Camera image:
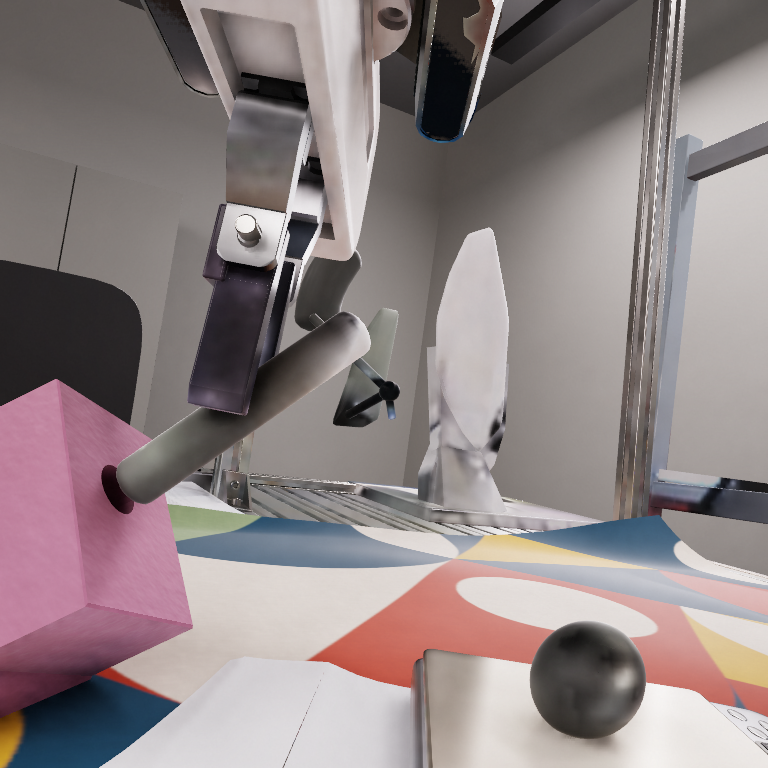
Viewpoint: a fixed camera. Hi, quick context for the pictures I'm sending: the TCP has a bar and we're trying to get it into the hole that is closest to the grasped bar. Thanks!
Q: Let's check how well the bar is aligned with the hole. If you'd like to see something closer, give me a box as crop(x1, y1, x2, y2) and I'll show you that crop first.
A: crop(30, 370, 250, 590)
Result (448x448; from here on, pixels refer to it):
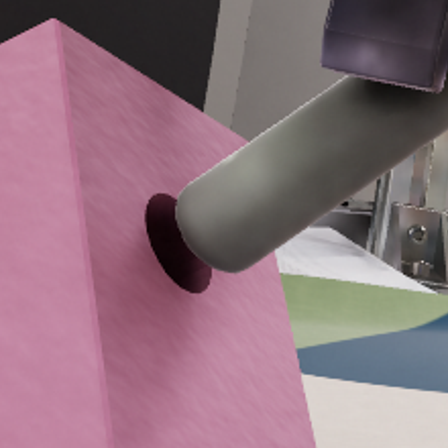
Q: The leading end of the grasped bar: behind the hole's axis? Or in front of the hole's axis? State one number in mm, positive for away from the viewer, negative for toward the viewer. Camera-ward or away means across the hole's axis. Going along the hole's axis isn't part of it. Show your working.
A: Leading end at x=192, y=245, hole at x=179, y=242
Gap along the axis ≈ 3.2 mm
Pushed straight in, it lands at x=173, y=254
Its miss has a component of 10.2 px toward the viewer
Scale that way ≈ 3.2 px/mm
Offset = 10.2 / 3.2 = 3.2 mm
So: -3.2
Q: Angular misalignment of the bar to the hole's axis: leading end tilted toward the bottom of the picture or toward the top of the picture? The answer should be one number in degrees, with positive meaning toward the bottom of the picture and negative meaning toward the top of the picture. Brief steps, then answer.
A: Leading end at x=192, y=245
30 mm back along its center line: x=356, y=131
If it were straight, that would be at x=366, y=160
The difference has a component of 30.7 px toward the top of the picture
At about 6.52 px/mm, that's 30.7 / 6.52 = 4.7 mm
Its tail end leans asin(4.7 / 30) = 9° that way, so its leading end points toward the bottom of the picture
So: 9
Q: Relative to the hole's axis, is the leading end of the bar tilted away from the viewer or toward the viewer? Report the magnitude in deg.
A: 8 degrees toward
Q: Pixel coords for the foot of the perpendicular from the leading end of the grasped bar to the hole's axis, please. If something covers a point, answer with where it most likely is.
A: x=197, y=234
